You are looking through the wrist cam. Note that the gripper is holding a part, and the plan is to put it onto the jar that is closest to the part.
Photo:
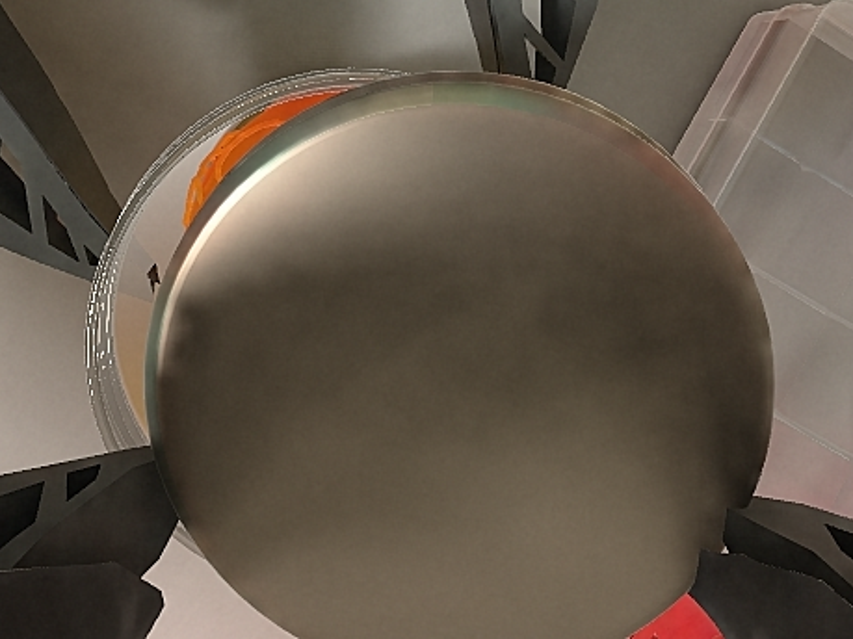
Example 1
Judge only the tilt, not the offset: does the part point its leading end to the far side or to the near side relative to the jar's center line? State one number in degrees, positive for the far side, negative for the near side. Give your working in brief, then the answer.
If it were straight, the part would be seen about 23° from end-on
It's seen about 26° from end-on
Its rear end leans 26 - 23 = 3° to the far side, so its leading end points to the near side
So: -3

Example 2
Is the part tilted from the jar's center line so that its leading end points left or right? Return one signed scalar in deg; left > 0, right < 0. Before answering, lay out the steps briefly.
Leading end at (456, 367)
10 mm back along its center line: (456, 403)
If it were straight, that would be at (469, 397)
The difference has a component of 13.8 px left
At about 7.87 px/mm, that's 13.8 / 7.87 = 1.8 mm
Its rear end leans asin(1.8 / 10) = 10° that way, so its leading end points right
So: -10

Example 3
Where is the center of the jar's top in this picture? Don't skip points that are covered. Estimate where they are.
(360, 341)

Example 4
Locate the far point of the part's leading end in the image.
(523, 630)

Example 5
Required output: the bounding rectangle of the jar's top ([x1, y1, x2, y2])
[83, 77, 612, 598]

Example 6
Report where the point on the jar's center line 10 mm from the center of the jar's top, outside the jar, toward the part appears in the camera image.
(362, 366)

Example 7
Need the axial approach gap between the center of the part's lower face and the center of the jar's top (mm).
12.6 mm

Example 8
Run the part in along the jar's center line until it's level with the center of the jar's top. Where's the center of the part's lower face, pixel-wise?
(444, 336)

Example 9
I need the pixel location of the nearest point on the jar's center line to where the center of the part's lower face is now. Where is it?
(363, 373)

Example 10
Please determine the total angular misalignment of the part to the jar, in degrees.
10 deg
